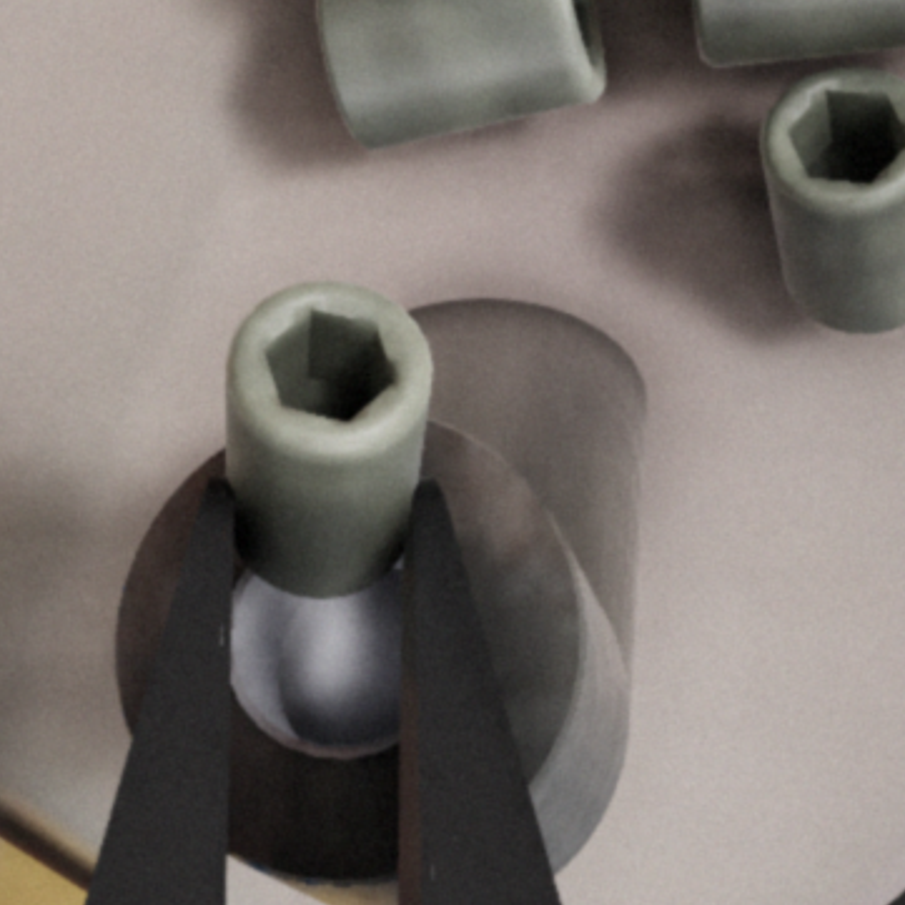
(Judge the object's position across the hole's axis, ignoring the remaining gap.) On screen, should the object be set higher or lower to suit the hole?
lower

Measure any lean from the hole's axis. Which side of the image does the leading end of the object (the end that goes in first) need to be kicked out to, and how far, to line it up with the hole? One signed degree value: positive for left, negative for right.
-15°

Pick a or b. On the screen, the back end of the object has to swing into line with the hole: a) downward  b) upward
a

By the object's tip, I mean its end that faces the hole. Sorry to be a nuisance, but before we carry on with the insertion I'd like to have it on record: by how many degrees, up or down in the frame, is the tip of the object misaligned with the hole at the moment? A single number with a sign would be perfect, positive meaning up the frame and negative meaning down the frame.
-11°

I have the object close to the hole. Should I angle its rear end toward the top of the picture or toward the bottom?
Bottom
